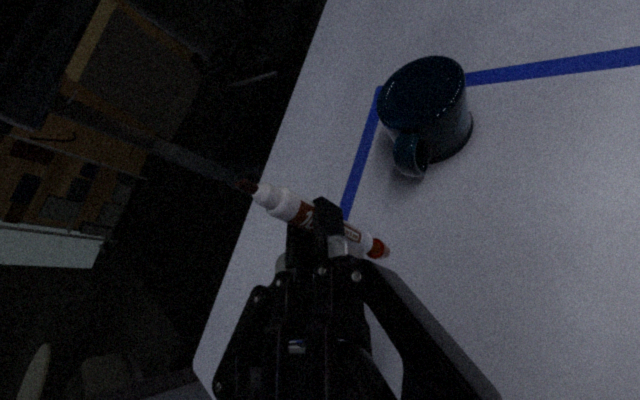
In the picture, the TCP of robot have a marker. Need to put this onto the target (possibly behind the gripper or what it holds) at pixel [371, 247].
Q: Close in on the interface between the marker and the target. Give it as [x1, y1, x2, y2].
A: [320, 200, 420, 300]
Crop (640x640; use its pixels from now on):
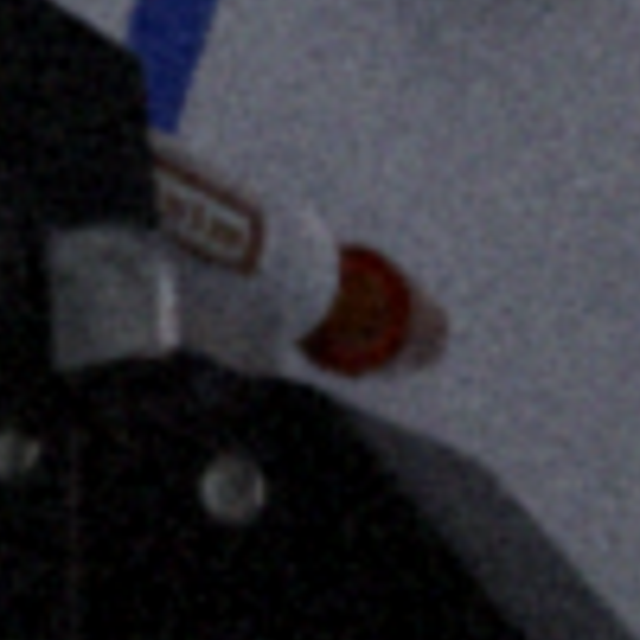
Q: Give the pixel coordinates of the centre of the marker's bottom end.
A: (275, 275)
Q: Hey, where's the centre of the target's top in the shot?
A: (332, 304)
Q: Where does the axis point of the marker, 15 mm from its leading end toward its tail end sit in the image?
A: (210, 243)
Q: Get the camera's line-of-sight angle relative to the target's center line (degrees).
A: 24
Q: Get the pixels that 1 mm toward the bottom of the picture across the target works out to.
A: 7.1
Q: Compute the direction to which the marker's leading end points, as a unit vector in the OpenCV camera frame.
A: [0.63, 0.38, 0.68]
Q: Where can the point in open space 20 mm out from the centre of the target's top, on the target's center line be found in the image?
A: (272, 283)
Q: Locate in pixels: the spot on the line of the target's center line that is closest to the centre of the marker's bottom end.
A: (244, 273)
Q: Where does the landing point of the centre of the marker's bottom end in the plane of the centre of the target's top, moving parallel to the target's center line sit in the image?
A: (360, 306)
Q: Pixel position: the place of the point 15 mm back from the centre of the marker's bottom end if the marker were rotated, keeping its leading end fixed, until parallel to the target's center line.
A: (220, 256)
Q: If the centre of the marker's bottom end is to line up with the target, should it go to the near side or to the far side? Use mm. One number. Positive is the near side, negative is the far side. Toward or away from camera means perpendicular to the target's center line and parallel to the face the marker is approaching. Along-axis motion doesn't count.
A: -4
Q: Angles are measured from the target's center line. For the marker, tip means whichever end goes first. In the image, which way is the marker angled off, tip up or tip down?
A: Tip down
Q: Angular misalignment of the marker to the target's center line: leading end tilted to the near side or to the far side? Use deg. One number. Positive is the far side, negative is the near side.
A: -7
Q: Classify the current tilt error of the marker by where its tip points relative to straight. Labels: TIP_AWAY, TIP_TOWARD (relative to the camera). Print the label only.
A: TIP_TOWARD
